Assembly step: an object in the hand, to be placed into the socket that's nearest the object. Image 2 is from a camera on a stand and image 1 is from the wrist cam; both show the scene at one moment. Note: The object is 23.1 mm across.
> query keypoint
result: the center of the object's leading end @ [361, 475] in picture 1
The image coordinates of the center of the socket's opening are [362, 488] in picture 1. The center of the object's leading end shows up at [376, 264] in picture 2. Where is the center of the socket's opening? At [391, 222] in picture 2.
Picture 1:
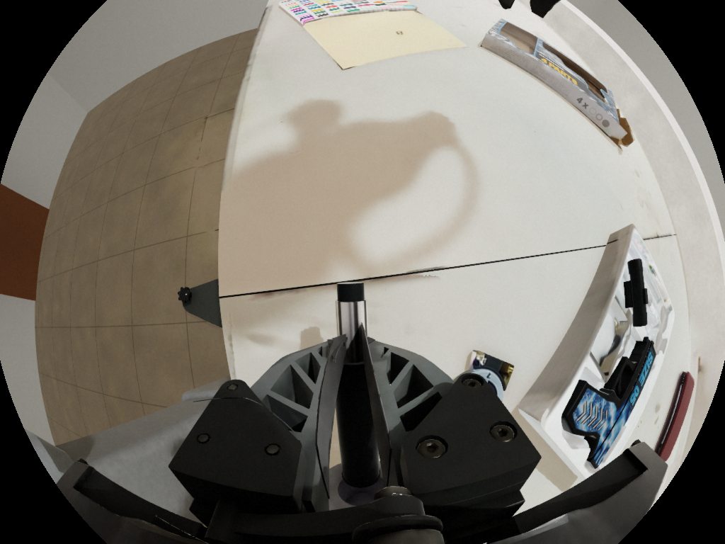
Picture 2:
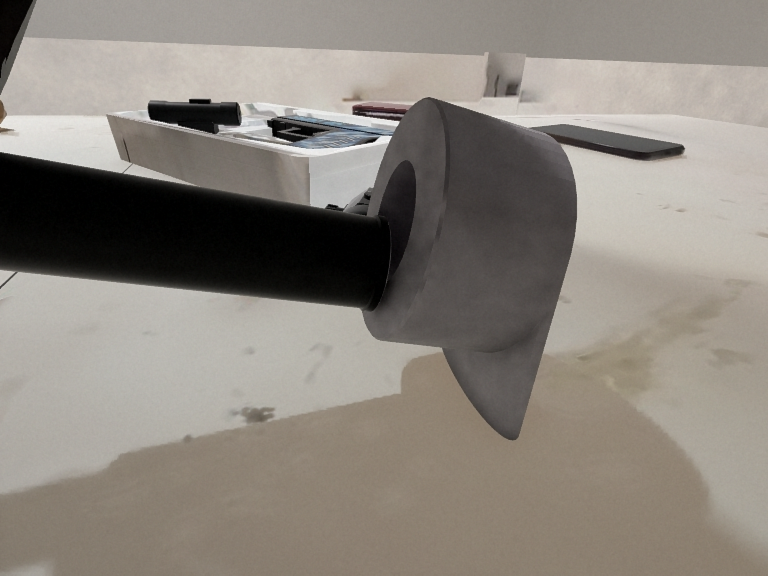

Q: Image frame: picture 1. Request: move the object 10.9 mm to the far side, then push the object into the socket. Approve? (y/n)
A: No. That move goes the wrong way. Shift the object 10.9 mm to the near side. Then guide it straight in.
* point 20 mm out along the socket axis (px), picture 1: [361, 467]
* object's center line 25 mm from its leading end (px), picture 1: [359, 446]
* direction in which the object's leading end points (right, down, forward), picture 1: [0.04, 1.00, 0.02]
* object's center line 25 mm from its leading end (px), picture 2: [269, 249]
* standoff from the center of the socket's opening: 0.8 mm
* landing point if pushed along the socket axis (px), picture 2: [379, 264]
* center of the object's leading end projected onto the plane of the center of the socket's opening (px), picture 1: [361, 475]
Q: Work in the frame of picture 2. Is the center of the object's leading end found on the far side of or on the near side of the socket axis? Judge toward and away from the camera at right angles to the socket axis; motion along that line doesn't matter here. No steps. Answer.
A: far side
